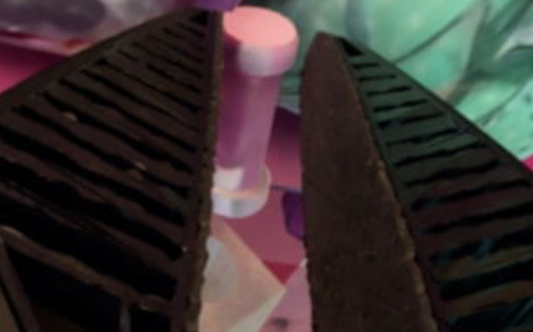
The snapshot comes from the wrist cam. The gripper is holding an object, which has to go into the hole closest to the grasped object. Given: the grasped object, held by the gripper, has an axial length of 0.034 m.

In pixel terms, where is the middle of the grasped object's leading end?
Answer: [230, 193]
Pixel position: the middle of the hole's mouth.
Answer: [198, 265]
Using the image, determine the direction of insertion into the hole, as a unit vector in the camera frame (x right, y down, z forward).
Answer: [-0.38, 0.78, 0.50]
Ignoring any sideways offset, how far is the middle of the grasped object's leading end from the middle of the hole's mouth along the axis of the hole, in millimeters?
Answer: 16 mm
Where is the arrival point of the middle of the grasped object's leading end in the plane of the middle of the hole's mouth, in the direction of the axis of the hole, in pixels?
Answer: [198, 252]
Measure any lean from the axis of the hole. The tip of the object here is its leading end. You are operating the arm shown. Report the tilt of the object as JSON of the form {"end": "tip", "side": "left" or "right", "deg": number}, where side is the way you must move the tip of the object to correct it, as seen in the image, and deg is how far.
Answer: {"end": "tip", "side": "left", "deg": 12}
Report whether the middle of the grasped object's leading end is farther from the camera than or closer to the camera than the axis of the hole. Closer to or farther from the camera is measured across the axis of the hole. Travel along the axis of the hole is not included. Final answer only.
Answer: Farther
